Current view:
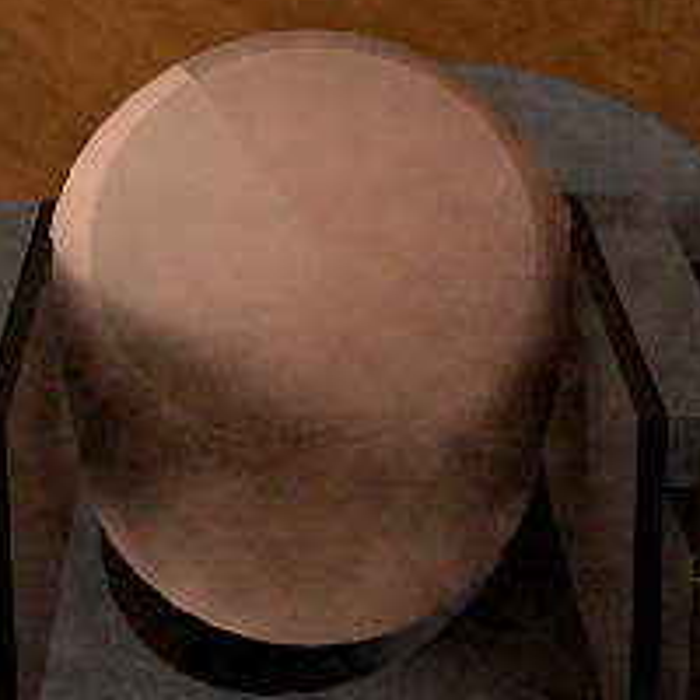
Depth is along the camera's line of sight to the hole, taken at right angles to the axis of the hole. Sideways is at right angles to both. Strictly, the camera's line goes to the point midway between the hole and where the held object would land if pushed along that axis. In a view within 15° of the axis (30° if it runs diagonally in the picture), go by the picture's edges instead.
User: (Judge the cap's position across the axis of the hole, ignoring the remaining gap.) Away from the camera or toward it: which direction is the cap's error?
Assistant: Toward the camera.
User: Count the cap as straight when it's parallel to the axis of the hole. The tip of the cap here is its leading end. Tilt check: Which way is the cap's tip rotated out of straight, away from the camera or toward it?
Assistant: The tip is rotated 19° away from the camera.
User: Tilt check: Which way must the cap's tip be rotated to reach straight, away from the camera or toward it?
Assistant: The tip must be rotated 19° toward the camera.
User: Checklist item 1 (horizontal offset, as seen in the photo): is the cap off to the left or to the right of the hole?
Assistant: Right
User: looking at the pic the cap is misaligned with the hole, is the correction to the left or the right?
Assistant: to the left
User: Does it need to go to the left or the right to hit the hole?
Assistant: left
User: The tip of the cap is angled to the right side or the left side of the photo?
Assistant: It is angled to the left side.
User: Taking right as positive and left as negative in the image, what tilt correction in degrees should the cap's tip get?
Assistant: 13°
